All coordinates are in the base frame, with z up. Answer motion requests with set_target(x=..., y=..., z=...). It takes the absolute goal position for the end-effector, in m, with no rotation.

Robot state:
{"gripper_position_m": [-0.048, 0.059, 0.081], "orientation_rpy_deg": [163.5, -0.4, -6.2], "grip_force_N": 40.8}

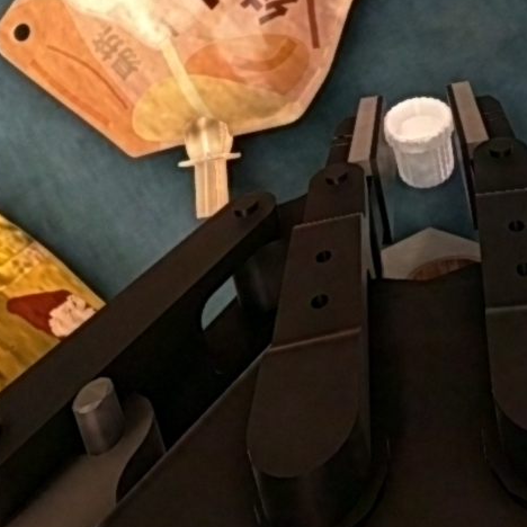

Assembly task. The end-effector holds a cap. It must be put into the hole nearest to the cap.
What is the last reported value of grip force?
40.8 N

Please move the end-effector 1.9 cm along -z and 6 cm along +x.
set_target(x=0.012, y=0.059, z=0.062)
